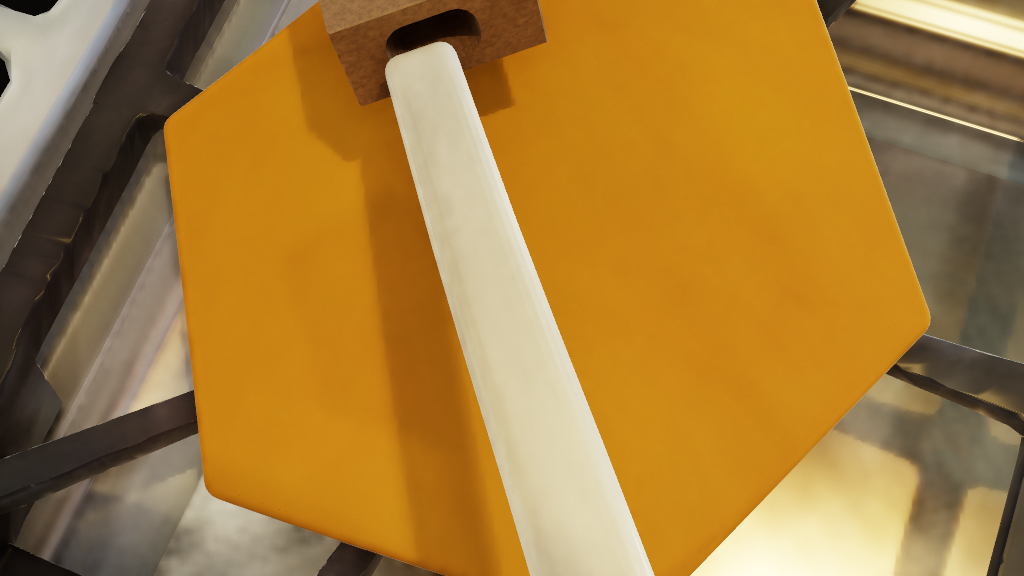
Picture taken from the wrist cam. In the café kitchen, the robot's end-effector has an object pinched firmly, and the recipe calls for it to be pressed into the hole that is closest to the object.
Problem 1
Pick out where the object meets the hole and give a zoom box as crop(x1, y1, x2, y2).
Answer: crop(170, 0, 540, 370)
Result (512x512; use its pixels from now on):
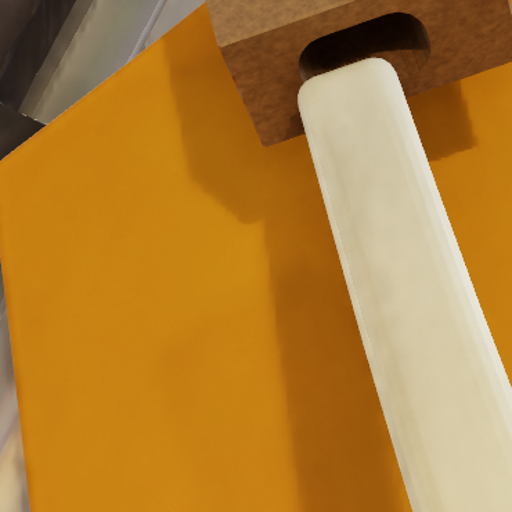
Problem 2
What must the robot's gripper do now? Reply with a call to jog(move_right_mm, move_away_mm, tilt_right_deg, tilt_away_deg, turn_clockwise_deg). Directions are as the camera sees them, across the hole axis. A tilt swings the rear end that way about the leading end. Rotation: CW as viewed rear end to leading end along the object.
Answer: jog(4.0, 2.2, 0, 10, 0)
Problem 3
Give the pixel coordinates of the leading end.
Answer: (344, 81)
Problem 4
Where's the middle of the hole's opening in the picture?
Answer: (365, 57)
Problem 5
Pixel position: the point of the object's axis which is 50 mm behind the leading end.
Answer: (416, 299)
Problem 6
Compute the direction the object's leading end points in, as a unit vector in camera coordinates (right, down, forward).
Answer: [-0.23, -0.68, 0.69]
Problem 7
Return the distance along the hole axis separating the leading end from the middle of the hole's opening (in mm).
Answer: 5.5 mm
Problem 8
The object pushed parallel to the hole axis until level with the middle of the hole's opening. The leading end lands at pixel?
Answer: (336, 56)
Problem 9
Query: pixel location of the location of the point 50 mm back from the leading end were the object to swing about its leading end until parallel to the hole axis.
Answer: (432, 342)
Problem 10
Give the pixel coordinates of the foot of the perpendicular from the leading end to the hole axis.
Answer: (374, 82)
